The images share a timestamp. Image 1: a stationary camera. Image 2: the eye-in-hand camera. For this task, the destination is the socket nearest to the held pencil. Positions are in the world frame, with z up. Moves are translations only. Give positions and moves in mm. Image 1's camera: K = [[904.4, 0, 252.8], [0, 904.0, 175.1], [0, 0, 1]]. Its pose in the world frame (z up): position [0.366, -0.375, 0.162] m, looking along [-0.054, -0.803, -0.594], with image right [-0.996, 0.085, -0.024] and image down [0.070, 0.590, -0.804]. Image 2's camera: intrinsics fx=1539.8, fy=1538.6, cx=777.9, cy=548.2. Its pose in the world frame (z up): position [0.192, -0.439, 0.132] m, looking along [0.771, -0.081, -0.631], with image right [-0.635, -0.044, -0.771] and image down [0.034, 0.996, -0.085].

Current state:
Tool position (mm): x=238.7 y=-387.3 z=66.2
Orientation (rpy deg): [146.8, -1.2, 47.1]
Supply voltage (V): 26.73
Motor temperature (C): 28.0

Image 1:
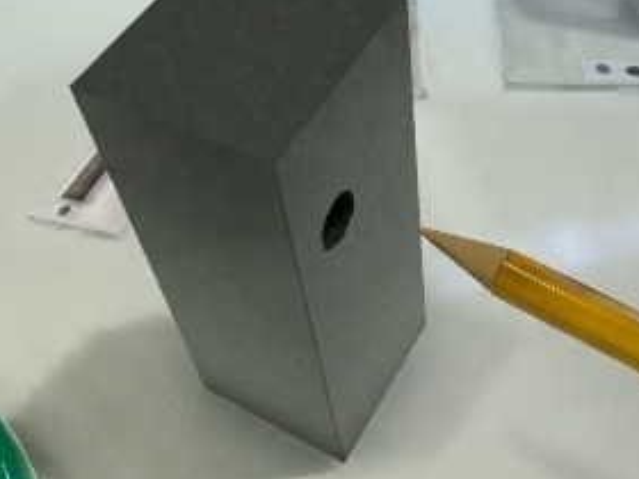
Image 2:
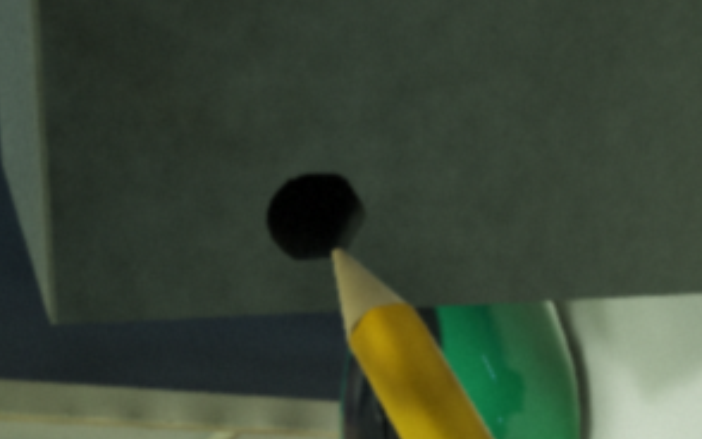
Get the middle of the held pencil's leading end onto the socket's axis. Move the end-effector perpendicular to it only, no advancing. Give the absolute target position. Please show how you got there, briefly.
Now at x=238.7 y=-387.3 z=66.2
Move by x=1.6 y=1.9 z=-2.3
x: 238.7 + 1.6 = 240.3
y: -387.3 + 1.9 = -385.4
z: 66.2 - 2.3 = 63.9
=> x=240.3 y=-385.4 z=63.9
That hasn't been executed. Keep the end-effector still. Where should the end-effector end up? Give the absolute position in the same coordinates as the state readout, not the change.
x=238.7 y=-387.3 z=66.2
